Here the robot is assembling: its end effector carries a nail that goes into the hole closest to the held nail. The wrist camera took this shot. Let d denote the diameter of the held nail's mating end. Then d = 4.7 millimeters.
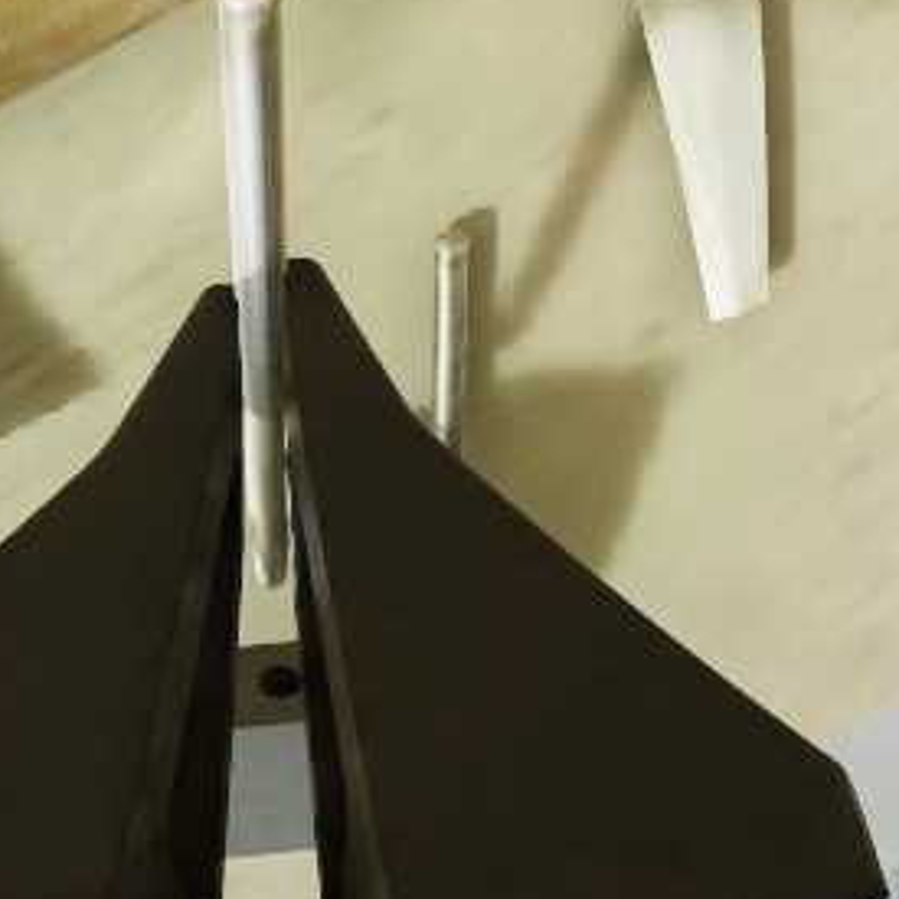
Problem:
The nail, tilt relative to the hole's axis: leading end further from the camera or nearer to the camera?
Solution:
Further

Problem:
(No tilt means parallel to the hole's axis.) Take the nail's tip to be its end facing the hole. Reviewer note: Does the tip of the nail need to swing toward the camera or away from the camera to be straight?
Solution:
The tip needs to swing 15° toward the camera.

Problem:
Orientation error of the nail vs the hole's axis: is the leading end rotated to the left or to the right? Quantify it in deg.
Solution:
0 degrees

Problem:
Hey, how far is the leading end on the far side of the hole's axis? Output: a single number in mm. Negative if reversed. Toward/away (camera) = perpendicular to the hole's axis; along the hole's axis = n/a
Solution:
9.6

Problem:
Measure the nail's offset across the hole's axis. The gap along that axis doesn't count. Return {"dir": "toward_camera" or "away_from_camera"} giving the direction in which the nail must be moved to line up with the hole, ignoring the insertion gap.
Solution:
{"dir": "toward_camera"}

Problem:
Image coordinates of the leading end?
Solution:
[272, 578]

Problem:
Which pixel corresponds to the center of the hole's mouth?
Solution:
[279, 681]

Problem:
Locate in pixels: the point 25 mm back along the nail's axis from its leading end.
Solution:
[268, 484]

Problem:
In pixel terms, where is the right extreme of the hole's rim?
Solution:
[302, 681]

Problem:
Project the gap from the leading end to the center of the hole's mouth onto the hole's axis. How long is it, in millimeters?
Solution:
10.6 mm

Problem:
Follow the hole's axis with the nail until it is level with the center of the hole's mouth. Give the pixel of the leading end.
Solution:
[273, 627]

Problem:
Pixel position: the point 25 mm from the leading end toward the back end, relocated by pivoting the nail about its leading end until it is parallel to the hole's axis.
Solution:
[269, 441]

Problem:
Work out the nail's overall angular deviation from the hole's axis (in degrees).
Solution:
15
